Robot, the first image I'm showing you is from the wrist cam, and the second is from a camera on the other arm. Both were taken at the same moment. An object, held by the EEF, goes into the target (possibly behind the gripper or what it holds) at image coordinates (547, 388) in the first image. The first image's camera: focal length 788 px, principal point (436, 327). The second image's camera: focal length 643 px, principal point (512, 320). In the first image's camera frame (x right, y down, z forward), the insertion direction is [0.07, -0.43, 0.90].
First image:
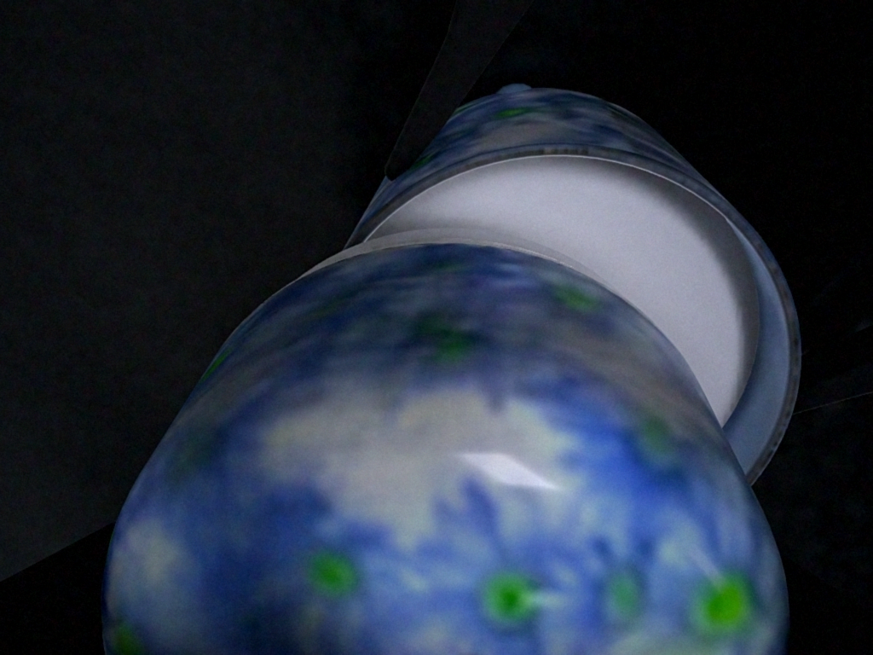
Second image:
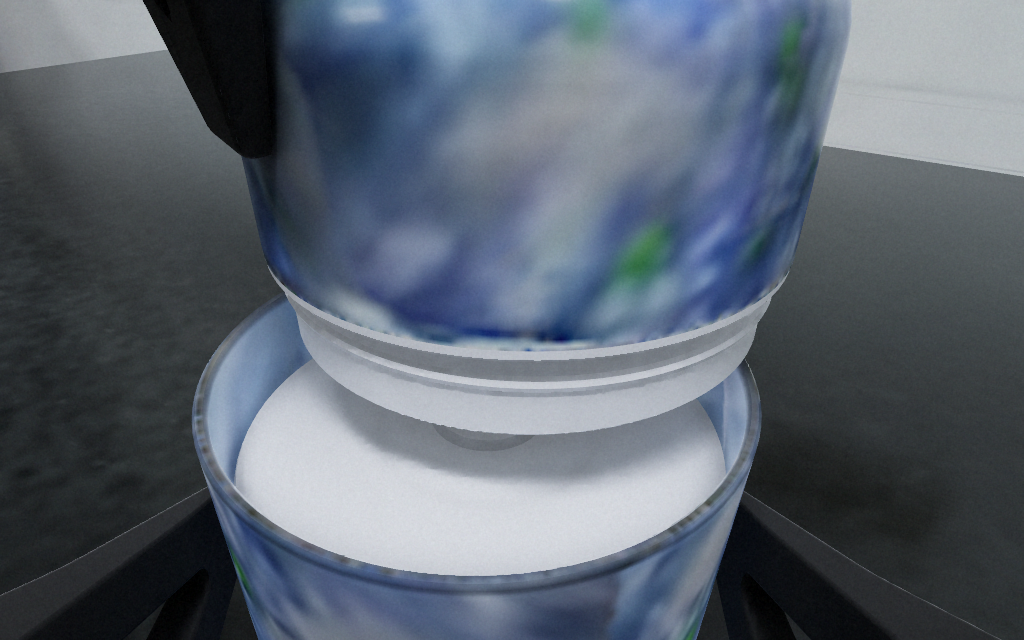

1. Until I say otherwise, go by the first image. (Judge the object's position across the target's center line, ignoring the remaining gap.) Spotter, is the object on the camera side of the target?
No
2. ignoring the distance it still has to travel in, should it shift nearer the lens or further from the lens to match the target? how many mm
nearer the lens, 9.2 mm
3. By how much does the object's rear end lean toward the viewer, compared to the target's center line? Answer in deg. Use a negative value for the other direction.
-1
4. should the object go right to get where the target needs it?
yes
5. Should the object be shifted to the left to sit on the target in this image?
No
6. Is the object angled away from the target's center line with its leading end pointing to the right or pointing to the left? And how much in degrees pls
1° left
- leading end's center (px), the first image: (451, 438)
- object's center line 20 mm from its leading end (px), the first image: (447, 508)
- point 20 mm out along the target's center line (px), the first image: (554, 451)
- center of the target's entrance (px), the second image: (482, 355)
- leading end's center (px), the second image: (525, 289)
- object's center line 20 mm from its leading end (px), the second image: (527, 187)
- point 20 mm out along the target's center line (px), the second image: (482, 244)
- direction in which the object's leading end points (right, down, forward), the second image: [0.00, 0.85, 0.52]
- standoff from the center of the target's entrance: 2.5 mm
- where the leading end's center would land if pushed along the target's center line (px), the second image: (525, 301)
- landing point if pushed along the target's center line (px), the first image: (452, 431)
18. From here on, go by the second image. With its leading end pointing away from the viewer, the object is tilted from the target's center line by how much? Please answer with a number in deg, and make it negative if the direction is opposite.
0
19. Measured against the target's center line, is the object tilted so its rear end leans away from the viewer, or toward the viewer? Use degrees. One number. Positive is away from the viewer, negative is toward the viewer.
0
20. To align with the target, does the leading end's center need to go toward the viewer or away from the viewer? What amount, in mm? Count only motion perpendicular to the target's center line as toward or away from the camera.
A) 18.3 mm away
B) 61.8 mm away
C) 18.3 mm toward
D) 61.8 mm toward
C
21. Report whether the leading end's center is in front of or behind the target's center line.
behind
